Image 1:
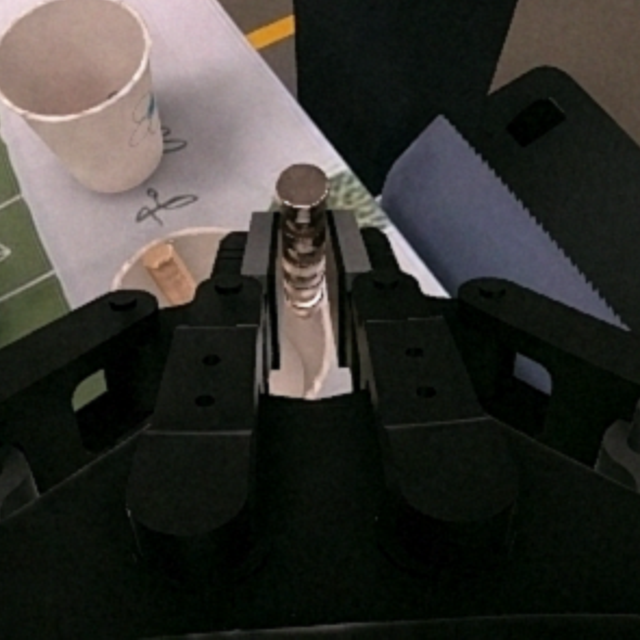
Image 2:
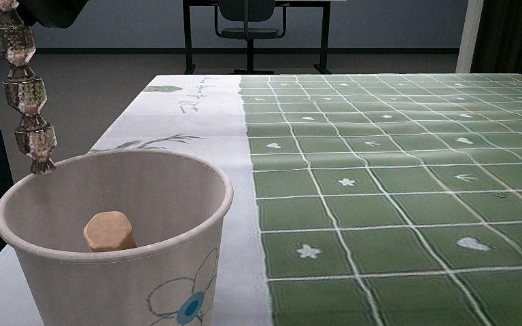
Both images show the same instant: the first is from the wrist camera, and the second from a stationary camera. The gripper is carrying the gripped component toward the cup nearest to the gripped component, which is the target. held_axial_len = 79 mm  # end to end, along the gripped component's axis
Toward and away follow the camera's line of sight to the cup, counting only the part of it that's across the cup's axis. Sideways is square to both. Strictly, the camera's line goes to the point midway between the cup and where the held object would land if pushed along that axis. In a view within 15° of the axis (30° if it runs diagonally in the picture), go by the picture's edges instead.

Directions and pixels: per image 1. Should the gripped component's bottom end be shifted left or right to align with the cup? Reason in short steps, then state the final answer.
Leading end at (304, 308), cup at (211, 330)
Gap along the axis ≈ 2.6 mm
Pushed straight in, it lands at (304, 310)
Its miss has a component of 94.6 px right
Scale that way ≈ 3.09 px/mm
Offset = 94.6 / 3.09 = 30.6 mm
Answer: left
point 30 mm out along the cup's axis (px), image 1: (195, 300)
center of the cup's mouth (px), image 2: (124, 187)
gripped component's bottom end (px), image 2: (43, 170)
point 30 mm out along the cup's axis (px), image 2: (112, 98)
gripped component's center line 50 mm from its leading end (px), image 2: (7, 17)
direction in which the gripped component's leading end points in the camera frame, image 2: [0.02, 0.92, 0.39]
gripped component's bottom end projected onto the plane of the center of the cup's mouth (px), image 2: (45, 177)
